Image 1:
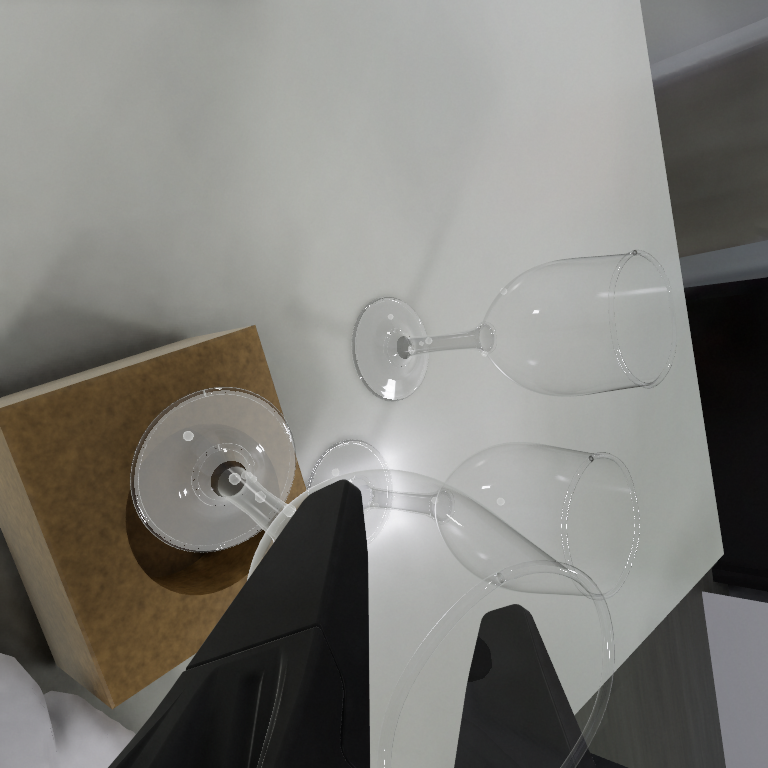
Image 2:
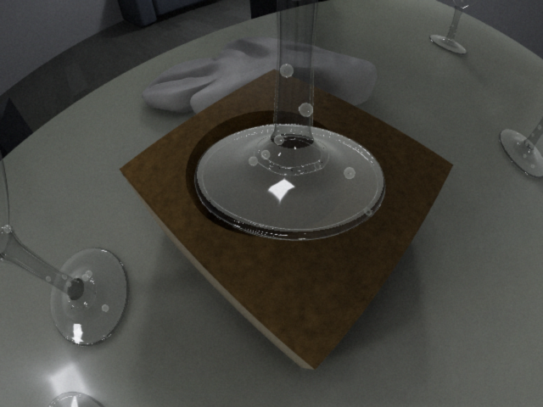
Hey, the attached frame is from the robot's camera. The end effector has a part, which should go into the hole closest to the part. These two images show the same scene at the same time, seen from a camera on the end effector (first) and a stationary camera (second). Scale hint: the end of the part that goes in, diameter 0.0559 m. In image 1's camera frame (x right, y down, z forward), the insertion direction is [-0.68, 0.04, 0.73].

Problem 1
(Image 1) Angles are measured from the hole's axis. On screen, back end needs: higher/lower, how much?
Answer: Higher, 15°
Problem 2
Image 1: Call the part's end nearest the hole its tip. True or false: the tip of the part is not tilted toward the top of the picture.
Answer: False
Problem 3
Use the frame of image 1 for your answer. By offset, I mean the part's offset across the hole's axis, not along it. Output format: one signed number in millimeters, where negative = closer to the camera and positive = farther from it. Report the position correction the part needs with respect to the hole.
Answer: 4.3
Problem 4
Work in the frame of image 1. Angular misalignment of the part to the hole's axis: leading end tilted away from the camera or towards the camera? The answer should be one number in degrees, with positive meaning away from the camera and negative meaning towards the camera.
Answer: 7
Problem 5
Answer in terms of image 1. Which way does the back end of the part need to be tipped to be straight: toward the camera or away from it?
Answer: The back end needs to be tipped away from the camera.
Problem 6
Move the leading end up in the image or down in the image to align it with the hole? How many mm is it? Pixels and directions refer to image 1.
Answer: 13.0 mm down
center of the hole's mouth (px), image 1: (209, 508)
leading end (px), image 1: (217, 469)
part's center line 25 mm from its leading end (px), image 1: (245, 493)
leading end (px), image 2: (290, 171)
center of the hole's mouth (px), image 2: (266, 161)
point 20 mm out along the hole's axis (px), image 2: (263, 115)
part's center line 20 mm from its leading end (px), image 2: (293, 107)
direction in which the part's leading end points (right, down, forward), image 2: [-0.01, 0.76, 0.65]
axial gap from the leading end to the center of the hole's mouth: 8.0 mm
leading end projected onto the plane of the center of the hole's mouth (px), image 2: (290, 187)
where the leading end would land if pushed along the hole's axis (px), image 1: (205, 468)
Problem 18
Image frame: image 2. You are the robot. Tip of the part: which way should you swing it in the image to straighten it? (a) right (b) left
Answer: a
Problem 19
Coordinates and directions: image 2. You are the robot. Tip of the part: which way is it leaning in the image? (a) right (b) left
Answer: b
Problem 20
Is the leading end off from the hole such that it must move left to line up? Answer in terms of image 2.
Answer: yes
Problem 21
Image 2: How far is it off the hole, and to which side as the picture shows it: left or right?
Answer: 7.4 mm to the right
